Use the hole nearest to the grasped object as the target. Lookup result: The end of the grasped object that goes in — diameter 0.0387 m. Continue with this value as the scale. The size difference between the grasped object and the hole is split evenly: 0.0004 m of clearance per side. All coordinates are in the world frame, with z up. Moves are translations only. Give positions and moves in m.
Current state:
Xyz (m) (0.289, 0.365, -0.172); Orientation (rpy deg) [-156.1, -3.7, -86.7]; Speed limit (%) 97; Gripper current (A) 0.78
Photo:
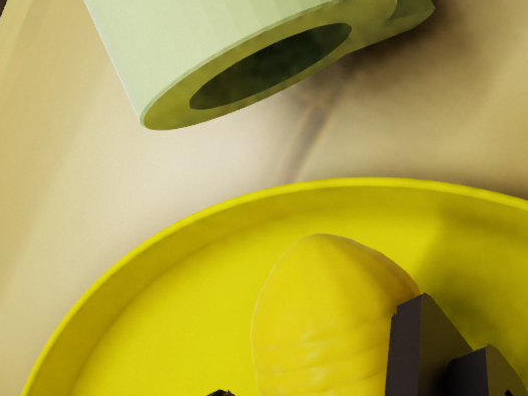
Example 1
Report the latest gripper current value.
0.78 A
